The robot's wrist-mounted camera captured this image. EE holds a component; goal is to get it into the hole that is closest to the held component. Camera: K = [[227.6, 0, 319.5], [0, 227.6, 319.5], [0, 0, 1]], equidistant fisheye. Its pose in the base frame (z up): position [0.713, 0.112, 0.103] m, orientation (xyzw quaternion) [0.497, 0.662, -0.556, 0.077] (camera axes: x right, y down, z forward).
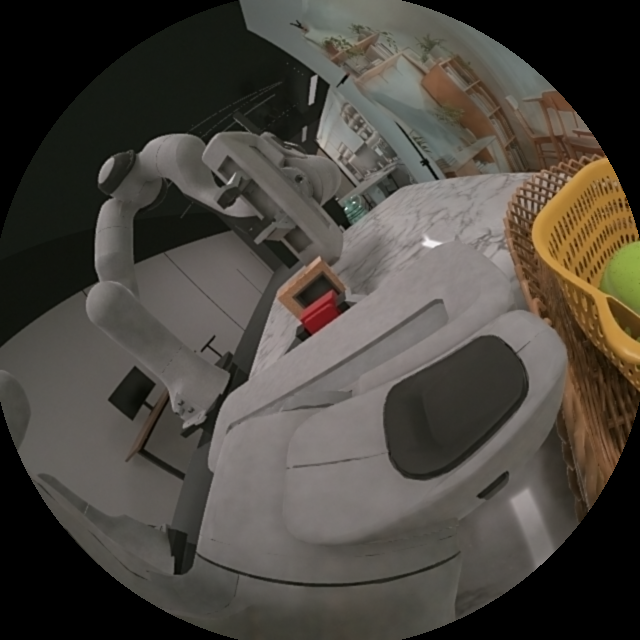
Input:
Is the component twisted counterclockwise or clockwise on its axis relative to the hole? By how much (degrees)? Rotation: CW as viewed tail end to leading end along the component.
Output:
clockwise, 2 degrees

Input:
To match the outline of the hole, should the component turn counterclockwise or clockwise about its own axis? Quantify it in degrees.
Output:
counterclockwise, 2 degrees

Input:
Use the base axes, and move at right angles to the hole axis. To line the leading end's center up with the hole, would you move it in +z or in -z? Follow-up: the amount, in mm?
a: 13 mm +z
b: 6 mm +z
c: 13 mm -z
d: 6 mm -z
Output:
b

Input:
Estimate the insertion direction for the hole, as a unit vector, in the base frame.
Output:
[-0.70, -0.71, 0.00]

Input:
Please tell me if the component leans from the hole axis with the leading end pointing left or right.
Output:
right

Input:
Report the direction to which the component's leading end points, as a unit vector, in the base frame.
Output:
[-0.78, -0.62, -0.10]

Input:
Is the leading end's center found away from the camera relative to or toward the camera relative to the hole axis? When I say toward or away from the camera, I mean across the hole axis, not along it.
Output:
away

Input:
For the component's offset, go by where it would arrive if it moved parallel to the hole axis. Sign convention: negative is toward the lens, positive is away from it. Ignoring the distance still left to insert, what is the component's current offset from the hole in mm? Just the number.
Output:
4
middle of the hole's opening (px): (320, 298)
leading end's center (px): (329, 314)
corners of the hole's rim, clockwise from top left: (295, 297), (322, 273), (345, 299), (318, 321)
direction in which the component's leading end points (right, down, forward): [0.10, -0.44, 0.89]

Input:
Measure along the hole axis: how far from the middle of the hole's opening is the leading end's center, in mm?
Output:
Unclear at this size: roughly 17 to 40 mm. A closer look would help.
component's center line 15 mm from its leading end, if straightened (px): (331, 322)
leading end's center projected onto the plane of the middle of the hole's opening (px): (326, 301)
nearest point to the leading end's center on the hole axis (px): (322, 310)
